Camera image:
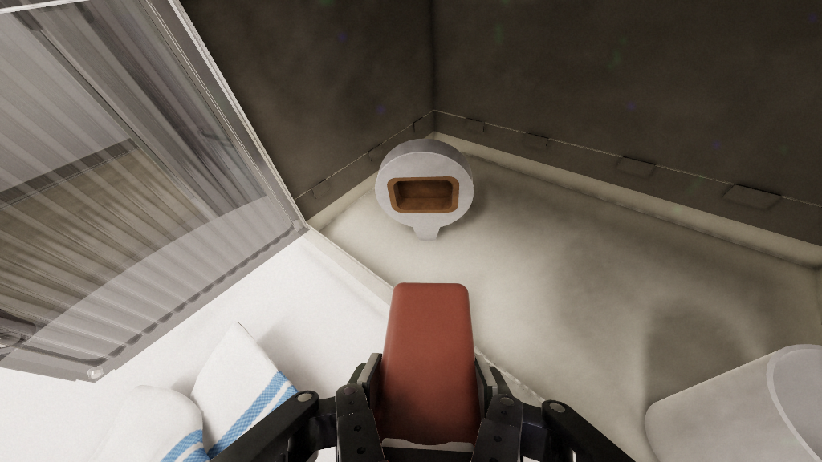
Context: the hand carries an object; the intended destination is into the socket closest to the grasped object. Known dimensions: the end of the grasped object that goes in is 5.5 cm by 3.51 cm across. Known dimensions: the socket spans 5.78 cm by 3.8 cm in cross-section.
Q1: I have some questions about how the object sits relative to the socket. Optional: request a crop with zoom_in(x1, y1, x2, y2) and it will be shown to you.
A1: zoom_in(90, 52, 500, 462)
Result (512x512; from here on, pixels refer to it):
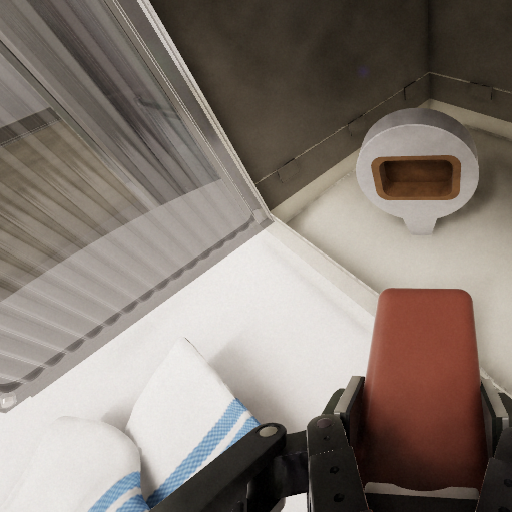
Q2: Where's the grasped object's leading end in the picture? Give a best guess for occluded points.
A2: (425, 299)
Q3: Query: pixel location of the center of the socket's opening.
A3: (416, 179)
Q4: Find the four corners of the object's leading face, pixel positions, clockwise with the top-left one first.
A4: (383, 285), (466, 286), (463, 313), (389, 311)
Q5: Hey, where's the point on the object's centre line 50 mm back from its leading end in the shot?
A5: (422, 385)
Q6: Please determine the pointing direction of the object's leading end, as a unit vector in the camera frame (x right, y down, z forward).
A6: [0.08, -0.68, 0.73]
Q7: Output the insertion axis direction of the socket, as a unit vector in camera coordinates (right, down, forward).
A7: [0.10, -0.74, 0.66]
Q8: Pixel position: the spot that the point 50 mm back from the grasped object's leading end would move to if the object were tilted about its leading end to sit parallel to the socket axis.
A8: (420, 388)
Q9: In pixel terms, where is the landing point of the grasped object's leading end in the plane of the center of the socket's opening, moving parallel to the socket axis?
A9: (431, 190)
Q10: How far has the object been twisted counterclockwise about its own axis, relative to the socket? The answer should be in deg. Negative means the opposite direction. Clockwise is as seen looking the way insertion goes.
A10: -1
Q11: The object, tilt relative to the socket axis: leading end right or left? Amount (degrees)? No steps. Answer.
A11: Left, 1 deg
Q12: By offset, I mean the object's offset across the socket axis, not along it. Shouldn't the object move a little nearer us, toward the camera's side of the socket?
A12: Yes
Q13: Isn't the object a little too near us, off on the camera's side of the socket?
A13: No
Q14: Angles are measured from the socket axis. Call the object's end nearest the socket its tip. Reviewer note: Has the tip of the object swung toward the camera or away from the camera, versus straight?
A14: The tip has swung 6° away from the camera.
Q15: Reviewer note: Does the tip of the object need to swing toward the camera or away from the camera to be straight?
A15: The tip needs to swing 6° toward the camera.
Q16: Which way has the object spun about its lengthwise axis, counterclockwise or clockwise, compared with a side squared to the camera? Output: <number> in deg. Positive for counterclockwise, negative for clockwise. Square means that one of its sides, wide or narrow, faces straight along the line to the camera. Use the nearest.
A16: +3
